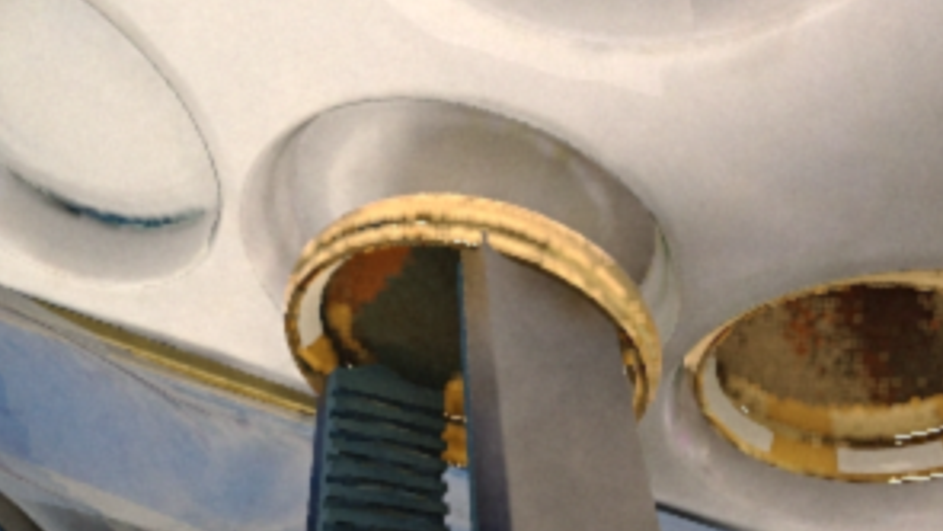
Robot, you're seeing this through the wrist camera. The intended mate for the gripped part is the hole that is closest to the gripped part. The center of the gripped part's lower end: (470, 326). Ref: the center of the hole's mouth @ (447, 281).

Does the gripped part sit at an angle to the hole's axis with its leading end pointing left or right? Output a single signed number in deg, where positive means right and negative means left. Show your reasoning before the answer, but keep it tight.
Leading end at (470, 326)
10 mm back along its center line: (459, 370)
If it were straight, that would be at (458, 370)
The difference has a component of 0.9 px right
At about 5.75 px/mm, that's 0.9 / 5.75 = 0.2 mm
Its tail end leans asin(0.2 / 10) = 1° that way, so its leading end points left
Final answer: -1
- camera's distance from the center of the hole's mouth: 14.5 cm
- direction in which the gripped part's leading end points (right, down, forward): [0.23, -0.66, 0.71]
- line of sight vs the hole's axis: 48°
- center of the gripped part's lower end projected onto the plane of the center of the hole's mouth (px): (481, 288)
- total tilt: 1°
